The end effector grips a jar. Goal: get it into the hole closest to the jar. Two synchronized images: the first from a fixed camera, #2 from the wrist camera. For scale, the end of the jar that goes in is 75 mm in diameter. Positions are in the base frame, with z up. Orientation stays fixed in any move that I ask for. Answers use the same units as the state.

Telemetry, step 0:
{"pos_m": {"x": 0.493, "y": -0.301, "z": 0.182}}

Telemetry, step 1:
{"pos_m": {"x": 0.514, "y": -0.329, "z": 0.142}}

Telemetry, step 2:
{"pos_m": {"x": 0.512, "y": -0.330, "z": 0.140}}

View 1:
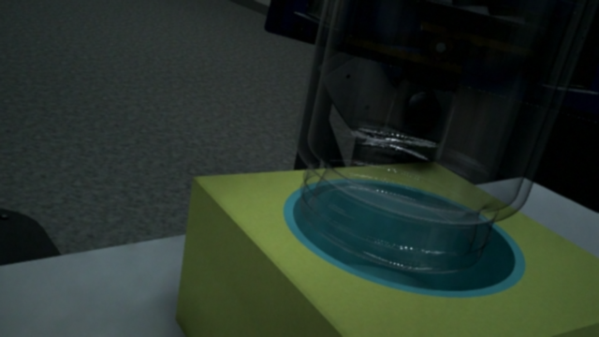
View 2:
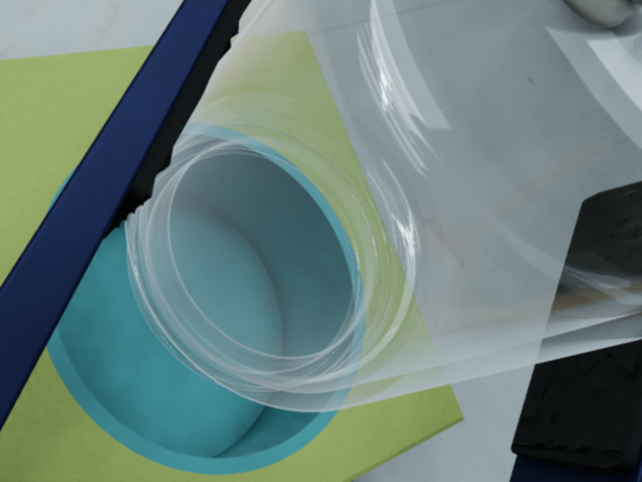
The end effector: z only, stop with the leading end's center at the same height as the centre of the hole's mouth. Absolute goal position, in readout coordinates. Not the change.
{"x": 0.512, "y": -0.330, "z": 0.137}
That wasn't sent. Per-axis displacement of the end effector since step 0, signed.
{"x": 0.019, "y": -0.029, "z": -0.042}
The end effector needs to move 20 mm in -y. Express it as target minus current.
{"x": 0.000, "y": -0.020, "z": 0.000}
